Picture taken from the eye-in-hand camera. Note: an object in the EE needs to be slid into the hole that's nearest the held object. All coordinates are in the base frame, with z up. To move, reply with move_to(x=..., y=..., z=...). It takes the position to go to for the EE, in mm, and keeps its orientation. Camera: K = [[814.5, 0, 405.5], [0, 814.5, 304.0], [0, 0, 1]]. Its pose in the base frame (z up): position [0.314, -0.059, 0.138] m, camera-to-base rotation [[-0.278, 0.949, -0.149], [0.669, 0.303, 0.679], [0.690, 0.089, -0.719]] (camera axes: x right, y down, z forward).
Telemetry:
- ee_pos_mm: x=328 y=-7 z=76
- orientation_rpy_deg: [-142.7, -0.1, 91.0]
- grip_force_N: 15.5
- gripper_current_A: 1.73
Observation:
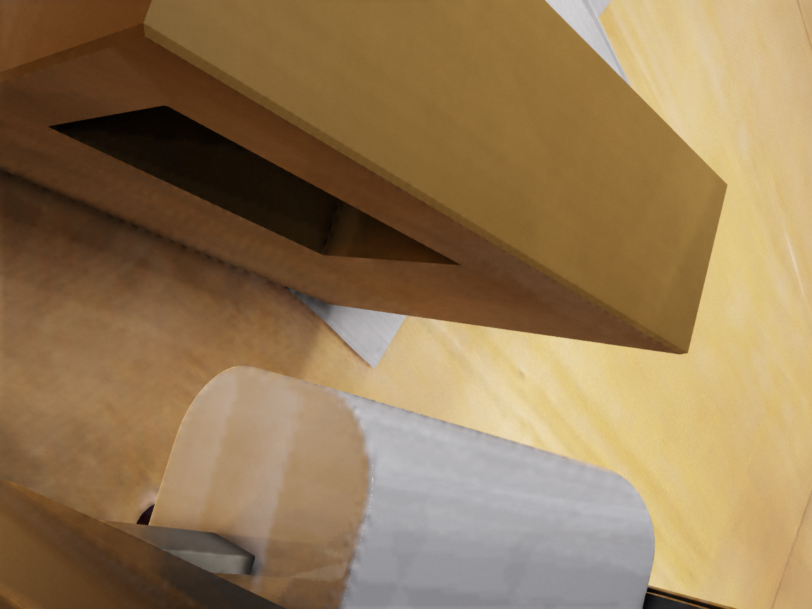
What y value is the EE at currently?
-7 mm

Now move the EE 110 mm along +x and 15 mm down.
move_to(x=438, y=-7, z=61)
